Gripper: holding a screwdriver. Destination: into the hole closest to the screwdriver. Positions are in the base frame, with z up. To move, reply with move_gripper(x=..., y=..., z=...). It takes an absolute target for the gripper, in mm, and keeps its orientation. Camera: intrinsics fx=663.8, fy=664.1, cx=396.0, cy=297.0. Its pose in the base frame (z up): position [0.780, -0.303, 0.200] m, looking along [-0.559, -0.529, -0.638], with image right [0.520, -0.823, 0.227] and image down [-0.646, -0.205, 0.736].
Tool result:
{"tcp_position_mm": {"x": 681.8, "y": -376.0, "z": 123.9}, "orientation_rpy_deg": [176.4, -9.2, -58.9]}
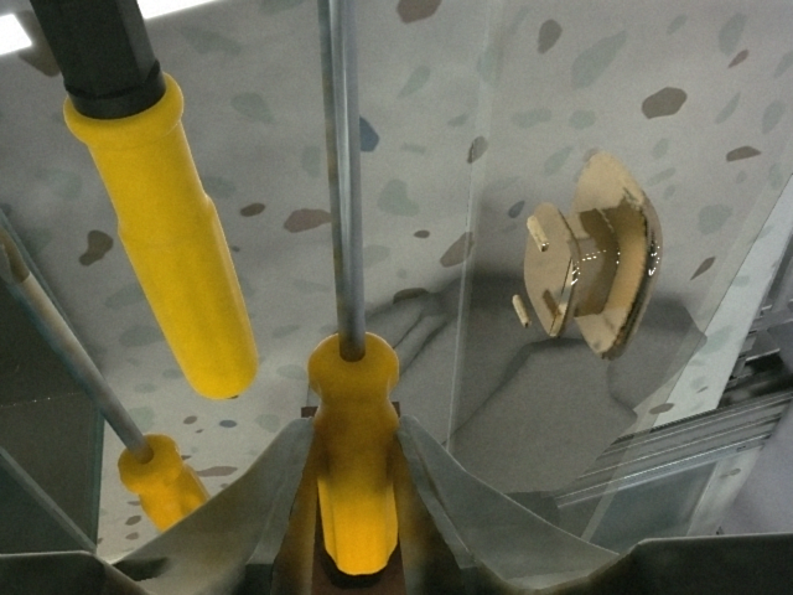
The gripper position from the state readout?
{"x": 681.8, "y": -376.0, "z": 123.9}

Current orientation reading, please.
[176.4, -9.2, -58.9]
